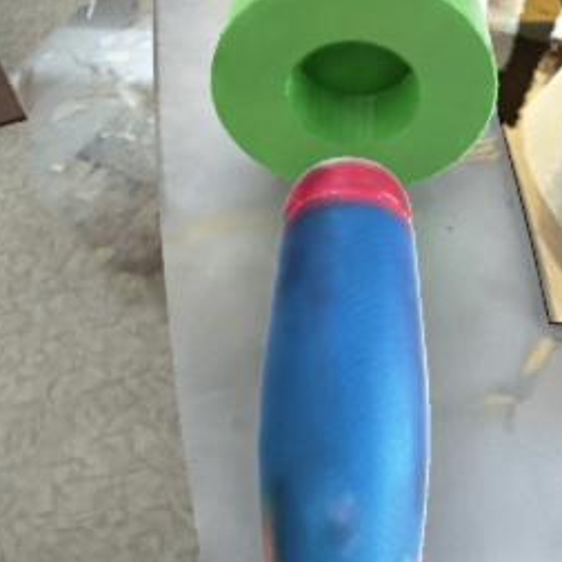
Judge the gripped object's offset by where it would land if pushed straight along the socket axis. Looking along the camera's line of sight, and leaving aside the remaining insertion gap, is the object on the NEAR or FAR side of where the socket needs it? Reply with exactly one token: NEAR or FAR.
FAR
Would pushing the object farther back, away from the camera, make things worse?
Yes
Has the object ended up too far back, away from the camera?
Yes
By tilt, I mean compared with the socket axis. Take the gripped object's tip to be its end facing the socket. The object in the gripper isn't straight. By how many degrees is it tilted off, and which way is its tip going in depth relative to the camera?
3.8°, tip toward the camera
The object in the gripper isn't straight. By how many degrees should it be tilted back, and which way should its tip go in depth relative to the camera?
3.8°, tip away from the camera
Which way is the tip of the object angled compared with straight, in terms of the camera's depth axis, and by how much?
Toward the camera, 3.8°
